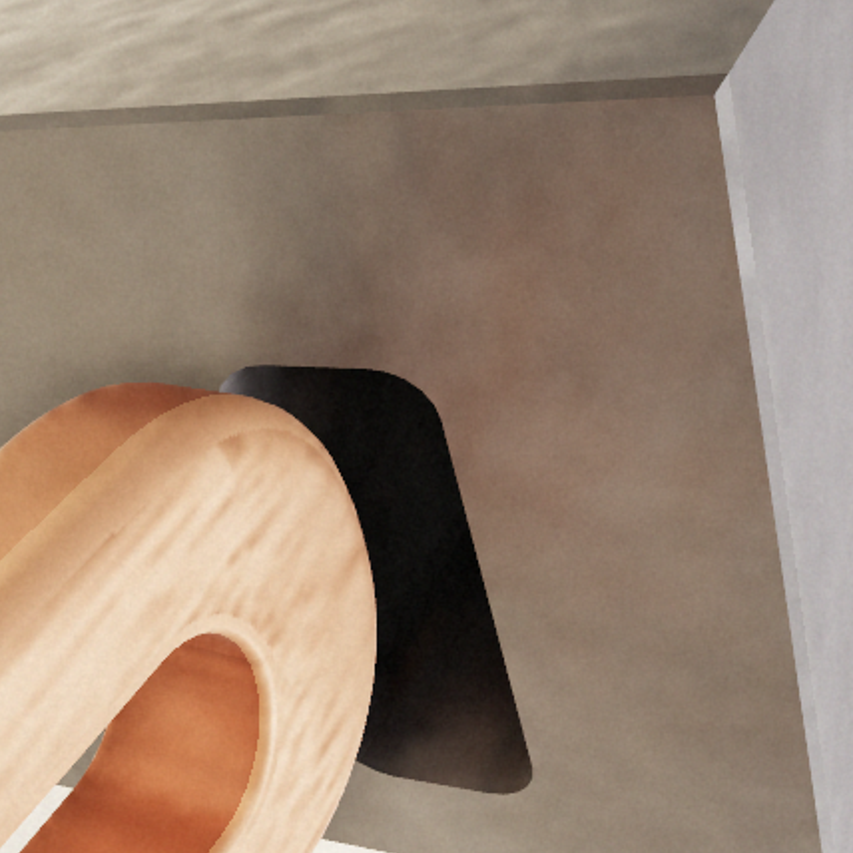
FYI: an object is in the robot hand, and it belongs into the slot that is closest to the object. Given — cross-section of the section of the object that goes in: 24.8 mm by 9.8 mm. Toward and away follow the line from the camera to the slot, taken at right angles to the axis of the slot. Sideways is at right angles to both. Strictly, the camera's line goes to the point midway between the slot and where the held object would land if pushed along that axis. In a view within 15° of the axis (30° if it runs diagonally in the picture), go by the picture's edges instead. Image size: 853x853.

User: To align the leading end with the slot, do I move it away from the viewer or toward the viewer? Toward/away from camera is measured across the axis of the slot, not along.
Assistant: away
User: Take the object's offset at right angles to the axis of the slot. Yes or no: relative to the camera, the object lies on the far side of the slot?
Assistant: No
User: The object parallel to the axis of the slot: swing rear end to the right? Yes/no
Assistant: yes
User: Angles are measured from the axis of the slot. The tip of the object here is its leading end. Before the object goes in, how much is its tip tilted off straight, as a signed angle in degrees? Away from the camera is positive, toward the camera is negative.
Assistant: -4°
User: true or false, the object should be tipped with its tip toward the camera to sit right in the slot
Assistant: false
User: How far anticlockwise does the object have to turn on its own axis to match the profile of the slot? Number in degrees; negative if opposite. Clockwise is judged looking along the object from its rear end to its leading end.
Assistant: 1
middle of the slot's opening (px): (377, 592)
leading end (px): (300, 504)
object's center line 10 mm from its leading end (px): (181, 639)
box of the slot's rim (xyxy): [222, 365, 528, 791]
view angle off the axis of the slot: 50 degrees
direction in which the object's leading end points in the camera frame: [0.52, -0.57, 0.64]
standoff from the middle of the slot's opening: 2.1 mm
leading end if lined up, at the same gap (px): (359, 620)
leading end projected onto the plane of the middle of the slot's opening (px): (319, 478)
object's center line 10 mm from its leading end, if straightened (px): (198, 642)
